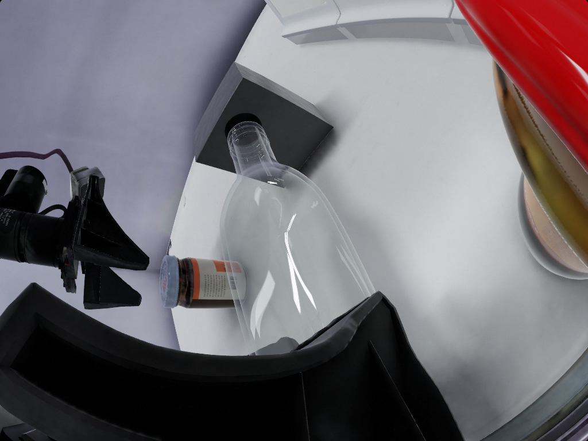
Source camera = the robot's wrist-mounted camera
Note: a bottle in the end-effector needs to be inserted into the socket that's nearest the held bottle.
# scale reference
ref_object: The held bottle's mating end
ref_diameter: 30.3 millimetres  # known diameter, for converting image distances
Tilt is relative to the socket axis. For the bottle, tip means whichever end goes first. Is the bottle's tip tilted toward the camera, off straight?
Yes.
